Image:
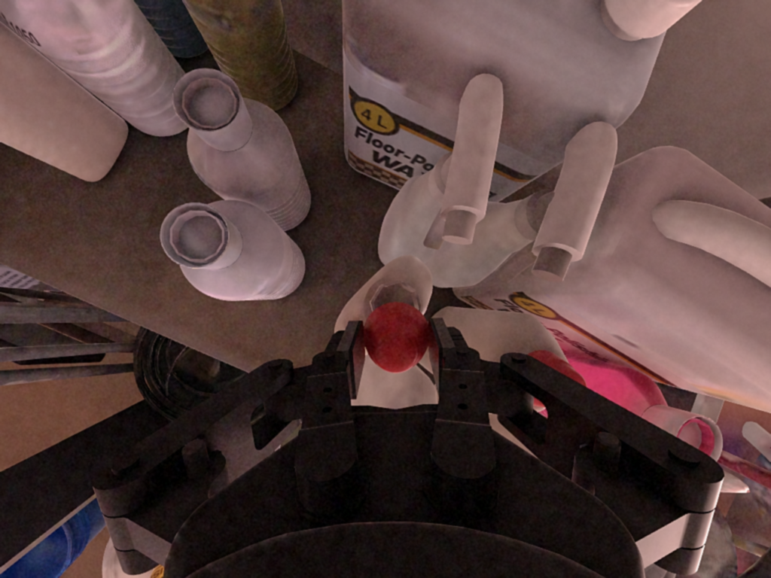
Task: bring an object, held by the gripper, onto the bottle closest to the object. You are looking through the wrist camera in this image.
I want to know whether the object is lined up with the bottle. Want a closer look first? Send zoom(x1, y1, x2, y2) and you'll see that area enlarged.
zoom(320, 260, 510, 450)
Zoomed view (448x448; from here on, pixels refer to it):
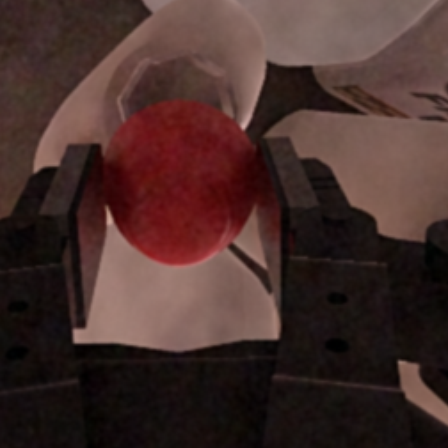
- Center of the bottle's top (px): (180, 108)
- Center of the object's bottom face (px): (180, 176)
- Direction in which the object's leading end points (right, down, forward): [0.04, -0.12, 0.99]
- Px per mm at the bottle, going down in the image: 4.2
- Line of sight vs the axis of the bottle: 9°
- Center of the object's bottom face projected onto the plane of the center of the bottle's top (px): (173, 171)
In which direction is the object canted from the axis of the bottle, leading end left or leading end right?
Right
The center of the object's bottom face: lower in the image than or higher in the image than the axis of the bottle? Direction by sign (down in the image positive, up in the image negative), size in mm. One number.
15.0
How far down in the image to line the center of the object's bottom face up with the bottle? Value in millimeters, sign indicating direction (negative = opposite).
-15.0
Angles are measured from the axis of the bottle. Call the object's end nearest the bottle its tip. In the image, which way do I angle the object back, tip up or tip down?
Tip down
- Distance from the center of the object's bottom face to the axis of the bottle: 15.1 mm
